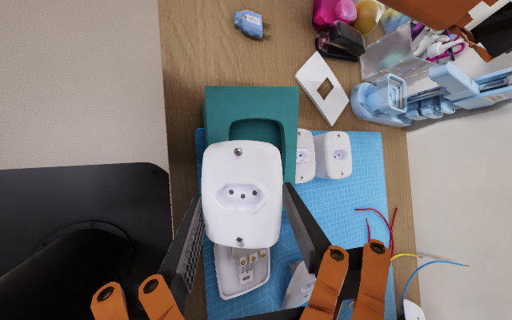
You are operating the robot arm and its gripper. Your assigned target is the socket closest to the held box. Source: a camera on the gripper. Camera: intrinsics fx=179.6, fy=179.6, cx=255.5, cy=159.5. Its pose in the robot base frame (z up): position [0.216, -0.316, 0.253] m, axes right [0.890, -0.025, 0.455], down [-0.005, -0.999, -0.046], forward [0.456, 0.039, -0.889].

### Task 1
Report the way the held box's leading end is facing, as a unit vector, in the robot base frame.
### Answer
[0.61, 0.10, -0.79]
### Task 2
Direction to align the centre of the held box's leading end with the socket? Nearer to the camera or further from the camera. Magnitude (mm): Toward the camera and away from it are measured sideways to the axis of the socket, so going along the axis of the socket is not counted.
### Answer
Nearer, 21.8 mm
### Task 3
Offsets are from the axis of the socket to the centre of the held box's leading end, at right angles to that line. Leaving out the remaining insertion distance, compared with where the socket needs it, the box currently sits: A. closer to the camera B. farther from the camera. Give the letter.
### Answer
B
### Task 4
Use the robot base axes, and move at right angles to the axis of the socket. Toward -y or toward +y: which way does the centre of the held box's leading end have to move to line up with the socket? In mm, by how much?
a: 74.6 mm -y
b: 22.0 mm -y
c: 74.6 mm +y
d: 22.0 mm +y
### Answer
d
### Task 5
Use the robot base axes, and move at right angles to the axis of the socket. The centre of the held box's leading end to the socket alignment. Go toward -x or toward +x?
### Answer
+x
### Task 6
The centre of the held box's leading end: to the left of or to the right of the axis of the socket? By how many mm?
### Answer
Left, 8.3 mm
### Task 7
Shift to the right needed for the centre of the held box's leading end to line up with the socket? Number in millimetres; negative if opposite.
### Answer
8.3
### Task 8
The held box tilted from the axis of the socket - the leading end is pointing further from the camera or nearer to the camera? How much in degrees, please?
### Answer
Further, 10 degrees
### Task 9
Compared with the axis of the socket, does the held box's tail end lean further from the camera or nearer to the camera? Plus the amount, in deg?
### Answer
Nearer, 10 degrees
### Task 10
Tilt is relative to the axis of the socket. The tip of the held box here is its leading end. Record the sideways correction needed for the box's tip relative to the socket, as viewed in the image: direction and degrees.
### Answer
Left, 12°
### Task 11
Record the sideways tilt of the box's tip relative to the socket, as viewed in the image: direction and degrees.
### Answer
Right, 12°
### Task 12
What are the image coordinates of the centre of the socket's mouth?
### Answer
x=256, y=157
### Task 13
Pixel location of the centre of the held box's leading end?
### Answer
x=252, y=183
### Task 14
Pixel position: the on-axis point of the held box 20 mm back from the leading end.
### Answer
x=247, y=188
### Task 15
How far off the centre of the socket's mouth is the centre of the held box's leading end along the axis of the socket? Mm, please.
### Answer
Hard to tell when looking along the axis: roughly 4 to 24 mm. A look from the side would help.
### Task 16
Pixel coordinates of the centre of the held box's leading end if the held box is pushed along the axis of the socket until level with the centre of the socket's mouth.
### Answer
x=251, y=178
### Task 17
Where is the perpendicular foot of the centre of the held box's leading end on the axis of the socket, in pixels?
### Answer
x=257, y=161
